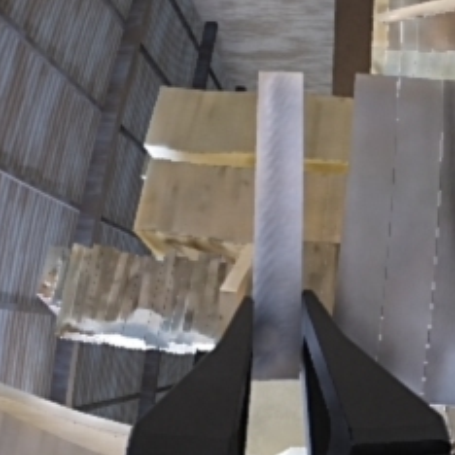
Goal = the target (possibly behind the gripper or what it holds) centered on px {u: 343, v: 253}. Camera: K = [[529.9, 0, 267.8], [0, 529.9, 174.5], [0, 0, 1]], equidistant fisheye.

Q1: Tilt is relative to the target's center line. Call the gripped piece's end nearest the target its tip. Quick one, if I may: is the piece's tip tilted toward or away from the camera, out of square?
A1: Away
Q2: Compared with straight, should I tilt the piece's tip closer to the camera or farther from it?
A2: Closer to the camera.
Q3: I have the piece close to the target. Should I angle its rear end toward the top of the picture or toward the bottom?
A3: Top
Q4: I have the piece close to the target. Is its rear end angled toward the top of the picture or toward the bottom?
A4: Bottom
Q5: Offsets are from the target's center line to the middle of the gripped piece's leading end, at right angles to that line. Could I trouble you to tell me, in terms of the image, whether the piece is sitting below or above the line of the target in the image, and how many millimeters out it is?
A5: Above, 4.6 mm
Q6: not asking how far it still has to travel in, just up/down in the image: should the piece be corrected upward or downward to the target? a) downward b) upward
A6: a
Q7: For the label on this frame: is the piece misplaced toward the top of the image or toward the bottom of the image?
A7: Top
